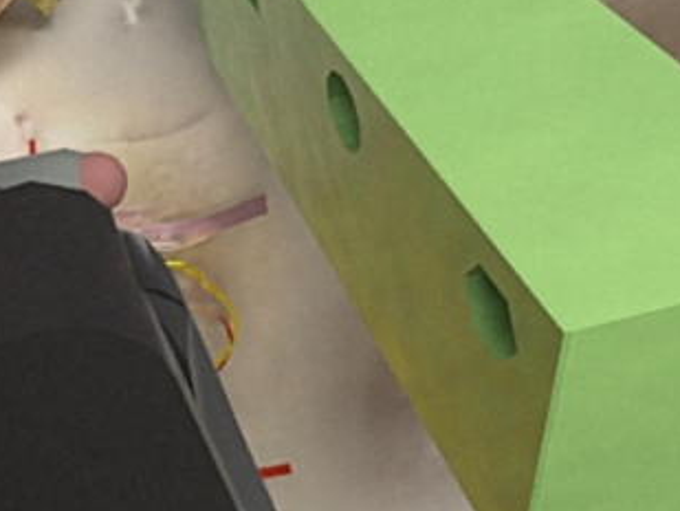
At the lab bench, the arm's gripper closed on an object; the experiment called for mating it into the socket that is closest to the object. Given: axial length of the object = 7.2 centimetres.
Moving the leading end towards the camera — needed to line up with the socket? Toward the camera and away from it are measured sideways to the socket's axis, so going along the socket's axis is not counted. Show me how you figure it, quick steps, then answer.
Leading end at (125, 176), socket at (343, 112)
Gap along the axis ≈ 32.8 mm
Pushed straight in, it lands at (351, 111)
Its miss has a component of 8.4 px towards the camera
Scale that way ≈ 2.17 px/mm
Offset = 8.4 / 2.17 = 3.9 mm
Final answer: No

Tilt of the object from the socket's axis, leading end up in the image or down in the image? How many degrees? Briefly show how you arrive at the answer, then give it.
Leading end at (125, 176)
10 mm back along its center line: (61, 189)
If it were straight, that would be at (58, 196)
The difference has a component of 5.7 px up in the image
At about 6.76 px/mm, that's 5.7 / 6.76 = 0.8 mm
Its rear end leans asin(0.8 / 10) = 5° that way, so its leading end points down in the image
Final answer: Down, 5°

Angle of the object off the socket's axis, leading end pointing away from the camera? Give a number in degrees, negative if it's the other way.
-22

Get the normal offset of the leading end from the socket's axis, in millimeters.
3.9 mm
